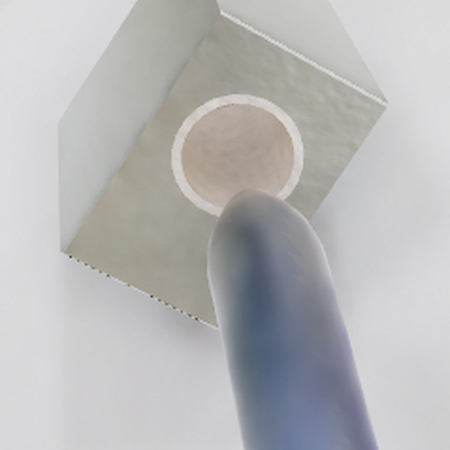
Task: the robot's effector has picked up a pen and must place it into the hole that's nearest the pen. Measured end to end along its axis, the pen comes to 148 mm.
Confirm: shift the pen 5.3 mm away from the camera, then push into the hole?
Yes. It's already straight, so go ahead.
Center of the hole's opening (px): (238,157)
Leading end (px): (252,211)
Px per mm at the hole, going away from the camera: 6.6
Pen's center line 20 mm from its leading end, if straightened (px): (282,311)
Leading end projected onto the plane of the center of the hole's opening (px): (226,124)
